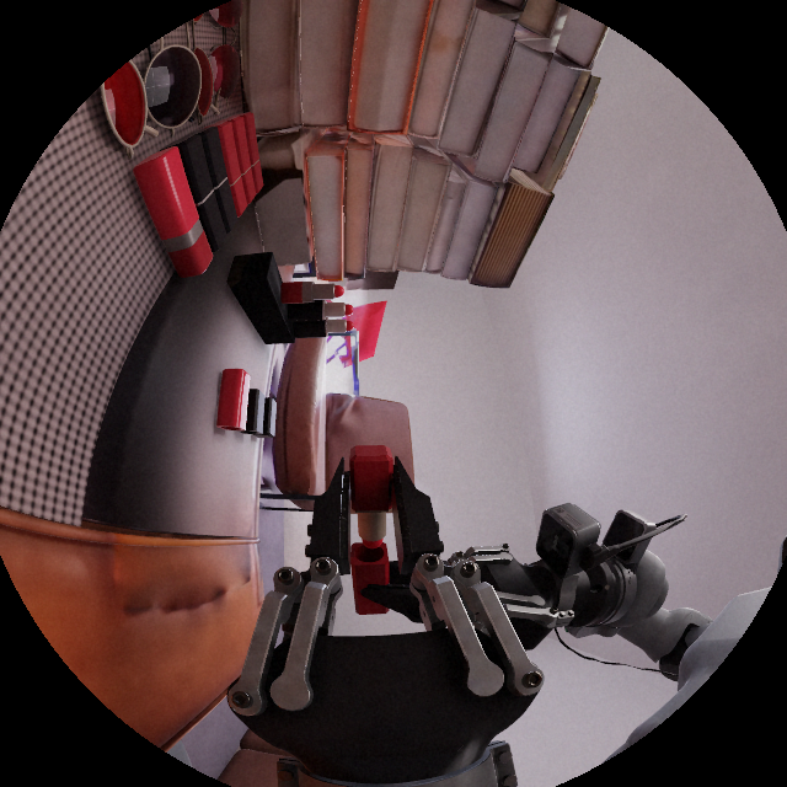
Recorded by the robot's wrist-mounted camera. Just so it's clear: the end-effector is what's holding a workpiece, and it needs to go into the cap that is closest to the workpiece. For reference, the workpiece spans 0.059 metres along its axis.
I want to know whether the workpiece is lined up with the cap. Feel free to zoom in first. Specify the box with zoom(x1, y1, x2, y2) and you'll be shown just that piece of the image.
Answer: zoom(300, 460, 430, 590)
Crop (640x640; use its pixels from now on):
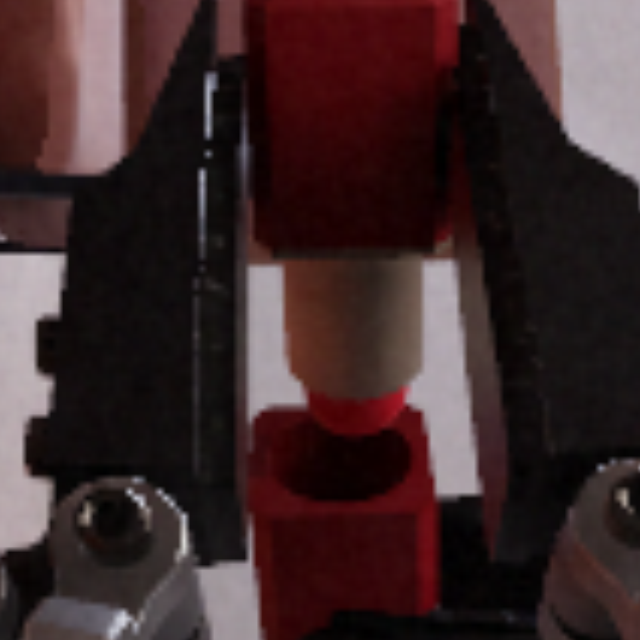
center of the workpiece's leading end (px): [356, 422]
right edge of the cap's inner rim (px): [413, 455]
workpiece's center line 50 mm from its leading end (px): [348, 37]
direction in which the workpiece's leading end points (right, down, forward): [-0.01, 0.99, 0.14]
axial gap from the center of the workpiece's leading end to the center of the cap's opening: 1.9 mm
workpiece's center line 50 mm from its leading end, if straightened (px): [346, 36]
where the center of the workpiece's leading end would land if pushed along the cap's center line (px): [357, 434]
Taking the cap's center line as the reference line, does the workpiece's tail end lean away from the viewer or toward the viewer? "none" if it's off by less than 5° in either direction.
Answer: none
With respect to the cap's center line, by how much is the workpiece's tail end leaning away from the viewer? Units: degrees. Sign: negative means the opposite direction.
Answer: 0
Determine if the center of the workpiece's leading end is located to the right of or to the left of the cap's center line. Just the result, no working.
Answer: right
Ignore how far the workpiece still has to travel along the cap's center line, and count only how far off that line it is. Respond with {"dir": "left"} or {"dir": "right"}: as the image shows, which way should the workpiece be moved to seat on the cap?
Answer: {"dir": "left"}
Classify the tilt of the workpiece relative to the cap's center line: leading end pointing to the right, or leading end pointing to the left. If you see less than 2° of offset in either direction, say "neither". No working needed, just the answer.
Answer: neither
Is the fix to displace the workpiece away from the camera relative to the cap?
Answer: No
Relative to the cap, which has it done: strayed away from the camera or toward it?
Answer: away
